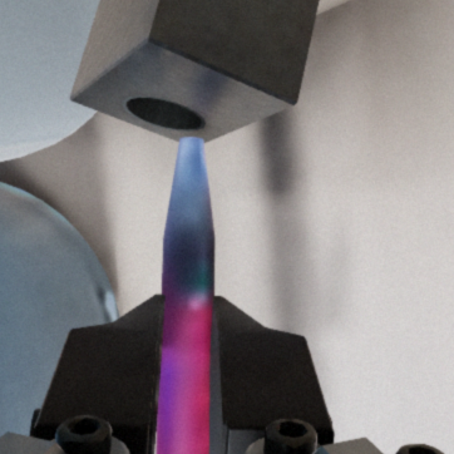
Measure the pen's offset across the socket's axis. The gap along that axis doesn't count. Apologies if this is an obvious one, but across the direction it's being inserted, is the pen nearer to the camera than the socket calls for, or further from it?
nearer
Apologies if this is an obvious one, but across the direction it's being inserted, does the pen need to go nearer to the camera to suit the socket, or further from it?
further
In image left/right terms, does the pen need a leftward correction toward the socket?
Yes
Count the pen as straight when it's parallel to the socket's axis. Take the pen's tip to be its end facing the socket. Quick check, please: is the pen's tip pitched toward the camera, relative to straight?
Yes
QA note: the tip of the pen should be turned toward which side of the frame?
Right
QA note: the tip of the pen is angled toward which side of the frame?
Left
